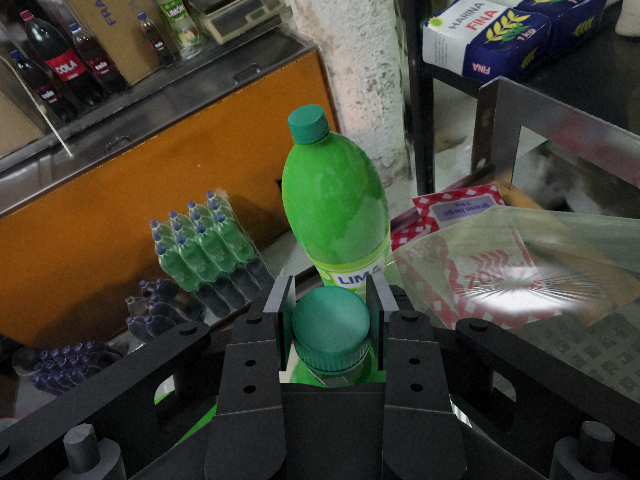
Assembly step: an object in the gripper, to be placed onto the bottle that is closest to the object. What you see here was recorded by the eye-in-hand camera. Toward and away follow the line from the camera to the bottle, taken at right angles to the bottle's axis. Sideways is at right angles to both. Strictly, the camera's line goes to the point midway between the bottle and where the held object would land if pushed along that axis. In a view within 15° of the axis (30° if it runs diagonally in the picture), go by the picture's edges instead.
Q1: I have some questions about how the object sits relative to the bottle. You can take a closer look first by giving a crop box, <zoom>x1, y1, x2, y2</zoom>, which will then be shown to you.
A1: <zoom>270, 260, 430, 420</zoom>
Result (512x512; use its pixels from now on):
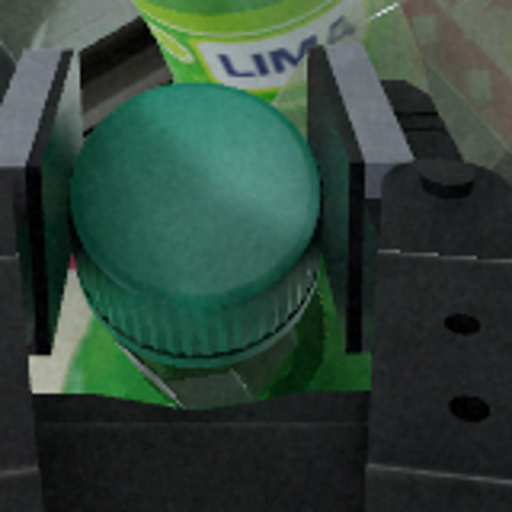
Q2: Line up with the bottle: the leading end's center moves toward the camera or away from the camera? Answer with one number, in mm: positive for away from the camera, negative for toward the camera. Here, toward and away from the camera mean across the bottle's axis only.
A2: 4.4
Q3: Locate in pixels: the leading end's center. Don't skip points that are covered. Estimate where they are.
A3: (197, 246)
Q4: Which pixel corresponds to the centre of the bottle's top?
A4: (193, 291)
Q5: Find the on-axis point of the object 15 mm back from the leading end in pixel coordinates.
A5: (194, 189)
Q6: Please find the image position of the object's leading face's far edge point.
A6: (141, 152)
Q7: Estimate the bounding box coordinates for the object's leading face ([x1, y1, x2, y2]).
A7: [75, 140, 319, 368]
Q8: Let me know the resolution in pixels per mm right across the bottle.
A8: 7.1
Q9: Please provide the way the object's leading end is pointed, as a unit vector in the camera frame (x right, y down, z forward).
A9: [0.04, 0.65, 0.76]
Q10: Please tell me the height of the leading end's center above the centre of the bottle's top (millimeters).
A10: 19.0 mm
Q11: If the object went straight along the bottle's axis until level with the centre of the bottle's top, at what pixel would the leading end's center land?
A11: (229, 302)
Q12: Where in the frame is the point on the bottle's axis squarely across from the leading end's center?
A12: (157, 235)
